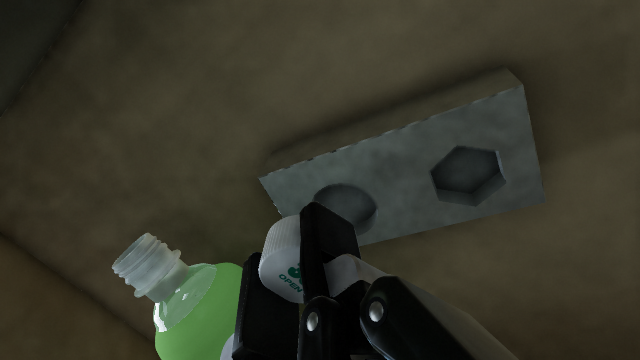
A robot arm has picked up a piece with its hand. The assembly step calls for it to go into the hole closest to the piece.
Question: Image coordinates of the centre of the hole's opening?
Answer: x=343, y=211

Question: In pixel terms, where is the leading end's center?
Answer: x=305, y=244

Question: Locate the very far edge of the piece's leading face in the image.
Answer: x=300, y=270

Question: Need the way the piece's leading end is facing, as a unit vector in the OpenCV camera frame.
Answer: [0.07, -0.56, 0.82]

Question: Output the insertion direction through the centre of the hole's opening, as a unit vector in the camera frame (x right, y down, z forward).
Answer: [0.16, -0.53, 0.83]

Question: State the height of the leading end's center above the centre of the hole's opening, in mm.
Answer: 32

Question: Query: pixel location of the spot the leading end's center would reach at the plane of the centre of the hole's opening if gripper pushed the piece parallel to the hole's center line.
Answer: x=319, y=196

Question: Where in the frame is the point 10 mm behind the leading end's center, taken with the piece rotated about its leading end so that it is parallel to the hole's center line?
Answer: x=300, y=263

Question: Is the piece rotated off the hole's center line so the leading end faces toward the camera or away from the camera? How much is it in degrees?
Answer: 1° toward

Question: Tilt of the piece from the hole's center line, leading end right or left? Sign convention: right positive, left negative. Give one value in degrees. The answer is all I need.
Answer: -6

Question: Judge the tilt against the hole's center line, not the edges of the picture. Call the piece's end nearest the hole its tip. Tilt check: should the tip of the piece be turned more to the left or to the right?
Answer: right

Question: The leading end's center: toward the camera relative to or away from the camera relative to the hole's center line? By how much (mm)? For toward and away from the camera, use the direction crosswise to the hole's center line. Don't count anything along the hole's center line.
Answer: 6 mm toward
